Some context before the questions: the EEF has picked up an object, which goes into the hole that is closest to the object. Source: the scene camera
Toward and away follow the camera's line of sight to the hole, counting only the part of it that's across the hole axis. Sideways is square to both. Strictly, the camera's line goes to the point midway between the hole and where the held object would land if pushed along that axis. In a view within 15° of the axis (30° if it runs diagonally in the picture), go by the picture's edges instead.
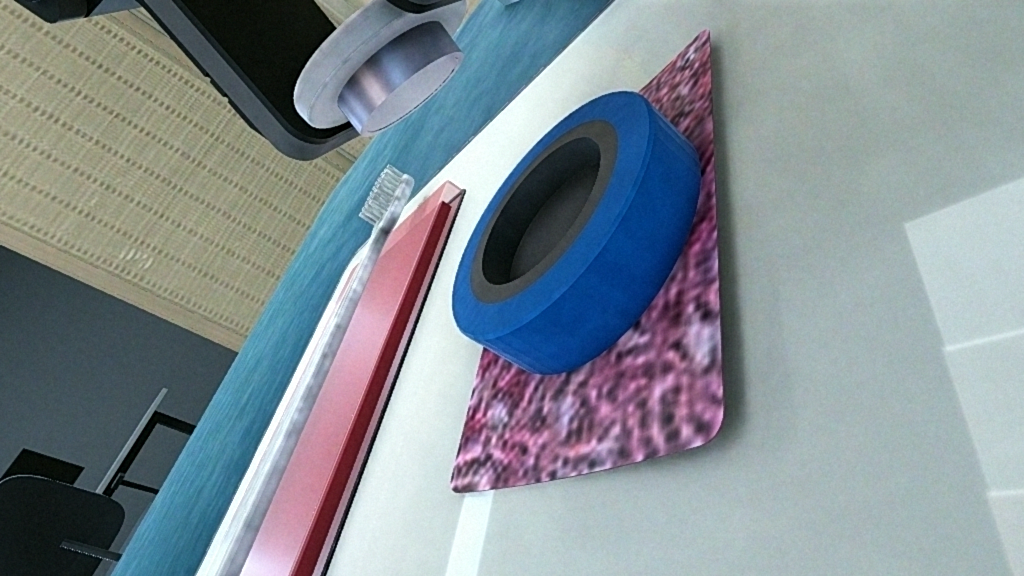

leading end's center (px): (412, 96)
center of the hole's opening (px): (536, 209)
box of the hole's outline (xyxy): [481, 137, 600, 285]
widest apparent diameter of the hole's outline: 177 px
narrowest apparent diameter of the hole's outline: 67 px
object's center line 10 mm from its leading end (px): (368, 37)
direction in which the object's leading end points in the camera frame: [0.60, 0.78, 0.18]
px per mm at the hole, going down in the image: 5.8
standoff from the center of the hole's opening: 27 mm
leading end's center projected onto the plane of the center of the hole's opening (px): (548, 201)

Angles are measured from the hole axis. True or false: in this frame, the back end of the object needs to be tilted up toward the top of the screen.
False

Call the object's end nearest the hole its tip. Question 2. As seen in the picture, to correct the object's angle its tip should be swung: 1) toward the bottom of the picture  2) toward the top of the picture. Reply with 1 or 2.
2

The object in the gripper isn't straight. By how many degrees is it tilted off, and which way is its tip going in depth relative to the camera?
17.0°, tip toward the camera

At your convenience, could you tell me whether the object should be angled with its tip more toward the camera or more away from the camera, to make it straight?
Away

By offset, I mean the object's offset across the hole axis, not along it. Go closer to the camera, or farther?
Farther.

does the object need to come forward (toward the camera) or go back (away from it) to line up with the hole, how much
back, 2 mm

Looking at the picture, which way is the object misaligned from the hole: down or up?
Up

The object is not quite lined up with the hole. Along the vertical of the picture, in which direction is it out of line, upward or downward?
Upward
